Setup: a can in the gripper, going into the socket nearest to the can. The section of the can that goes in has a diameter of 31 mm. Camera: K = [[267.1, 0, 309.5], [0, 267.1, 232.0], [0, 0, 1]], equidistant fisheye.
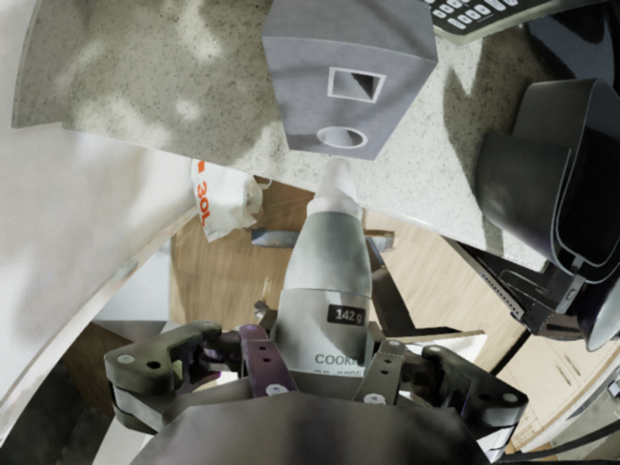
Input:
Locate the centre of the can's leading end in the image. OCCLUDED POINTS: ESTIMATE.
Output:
(338, 163)
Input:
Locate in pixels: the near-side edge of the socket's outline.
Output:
(343, 129)
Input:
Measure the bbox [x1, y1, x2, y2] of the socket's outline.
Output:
[321, 128, 363, 146]
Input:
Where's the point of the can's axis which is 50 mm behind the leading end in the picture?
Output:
(333, 227)
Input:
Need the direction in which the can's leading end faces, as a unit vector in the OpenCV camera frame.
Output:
[0.12, -0.93, 0.35]
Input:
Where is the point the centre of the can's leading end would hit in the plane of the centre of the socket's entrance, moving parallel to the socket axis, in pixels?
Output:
(342, 133)
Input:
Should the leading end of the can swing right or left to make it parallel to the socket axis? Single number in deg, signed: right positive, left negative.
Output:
1.4
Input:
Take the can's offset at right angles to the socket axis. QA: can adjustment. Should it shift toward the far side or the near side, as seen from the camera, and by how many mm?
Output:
Far side, 9 mm
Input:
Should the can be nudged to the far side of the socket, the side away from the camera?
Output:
Yes
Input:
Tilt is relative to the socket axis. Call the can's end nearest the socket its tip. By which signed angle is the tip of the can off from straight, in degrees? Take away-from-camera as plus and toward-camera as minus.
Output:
+17.1°
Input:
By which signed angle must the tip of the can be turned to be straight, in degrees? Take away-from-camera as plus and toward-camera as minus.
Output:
-17.1°
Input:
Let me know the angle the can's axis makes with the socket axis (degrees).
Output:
17.2 deg
